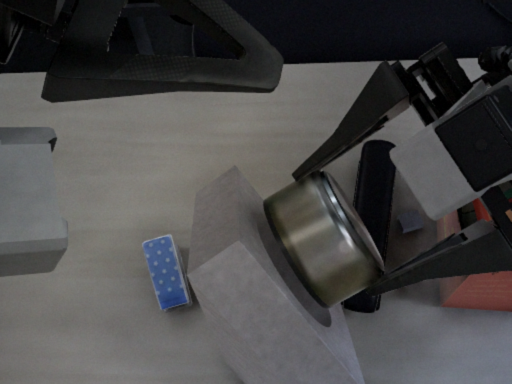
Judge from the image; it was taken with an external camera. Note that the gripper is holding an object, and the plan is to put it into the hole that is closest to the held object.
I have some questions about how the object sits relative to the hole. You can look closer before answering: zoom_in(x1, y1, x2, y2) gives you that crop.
zoom_in(180, 164, 400, 384)
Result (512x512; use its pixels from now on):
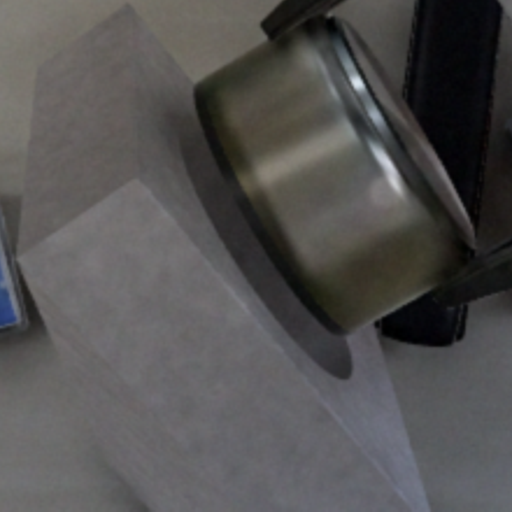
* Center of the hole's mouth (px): (267, 249)
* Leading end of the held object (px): (272, 207)
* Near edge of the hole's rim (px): (239, 269)
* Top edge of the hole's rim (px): (184, 125)
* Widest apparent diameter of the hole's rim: 301 px
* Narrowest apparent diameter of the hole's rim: 62 px
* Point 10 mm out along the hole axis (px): (301, 226)
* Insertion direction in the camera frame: [-0.80, 0.56, 0.19]
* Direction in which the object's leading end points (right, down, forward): [-0.84, 0.51, 0.19]
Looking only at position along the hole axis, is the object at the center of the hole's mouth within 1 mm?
No
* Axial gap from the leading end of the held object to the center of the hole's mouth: 6.4 mm
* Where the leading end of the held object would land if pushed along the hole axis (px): (251, 221)
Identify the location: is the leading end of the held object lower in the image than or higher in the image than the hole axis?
Higher
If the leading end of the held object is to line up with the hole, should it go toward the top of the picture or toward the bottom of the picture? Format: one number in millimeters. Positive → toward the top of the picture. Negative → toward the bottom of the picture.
-7.7
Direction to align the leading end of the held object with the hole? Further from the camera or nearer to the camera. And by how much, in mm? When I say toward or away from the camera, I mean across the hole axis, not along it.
Unclear from this view: somewhere between 10.0 mm nearer and 1.0 mm further. A closer look or another angle would help.
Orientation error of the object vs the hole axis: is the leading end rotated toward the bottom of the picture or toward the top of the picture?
Up
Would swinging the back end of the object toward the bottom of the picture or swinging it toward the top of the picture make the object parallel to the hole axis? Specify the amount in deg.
3.5° up
